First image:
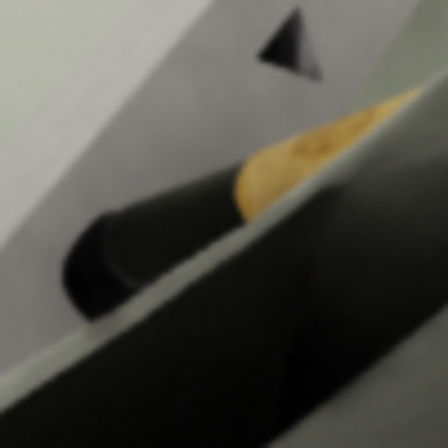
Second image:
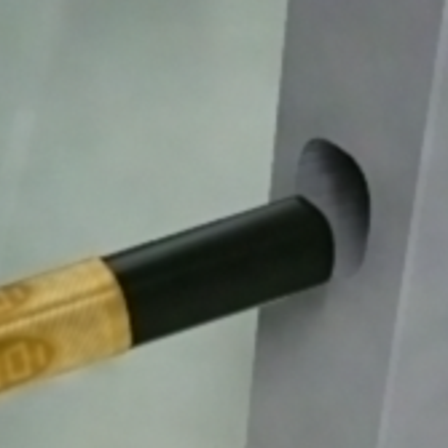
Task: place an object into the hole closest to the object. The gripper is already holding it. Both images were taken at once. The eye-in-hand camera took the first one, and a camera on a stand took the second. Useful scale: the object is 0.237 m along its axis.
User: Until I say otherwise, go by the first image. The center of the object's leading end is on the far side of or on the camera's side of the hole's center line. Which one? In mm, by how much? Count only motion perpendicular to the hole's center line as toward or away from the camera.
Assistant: far side, 0.6 mm
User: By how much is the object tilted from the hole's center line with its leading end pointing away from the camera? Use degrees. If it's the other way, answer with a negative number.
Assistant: -10
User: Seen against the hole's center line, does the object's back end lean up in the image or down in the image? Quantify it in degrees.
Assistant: up, 1°
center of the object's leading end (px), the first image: (129, 248)
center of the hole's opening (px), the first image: (120, 274)
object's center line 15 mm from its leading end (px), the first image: (249, 204)
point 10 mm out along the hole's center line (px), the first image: (182, 255)
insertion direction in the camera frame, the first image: [-0.67, 0.33, 0.67]
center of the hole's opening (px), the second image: (330, 208)
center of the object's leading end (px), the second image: (319, 236)
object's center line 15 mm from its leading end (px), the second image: (139, 295)
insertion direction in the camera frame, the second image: [0.93, -0.23, 0.30]
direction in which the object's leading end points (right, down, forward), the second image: [0.94, -0.32, 0.15]
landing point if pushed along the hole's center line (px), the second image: (338, 232)
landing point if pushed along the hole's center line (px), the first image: (120, 251)
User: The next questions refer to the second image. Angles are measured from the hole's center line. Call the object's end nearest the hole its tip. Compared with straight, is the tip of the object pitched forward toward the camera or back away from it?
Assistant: The tip is pitched forward toward the camera.
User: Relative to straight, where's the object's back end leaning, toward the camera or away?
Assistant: It's leaning away from the camera.
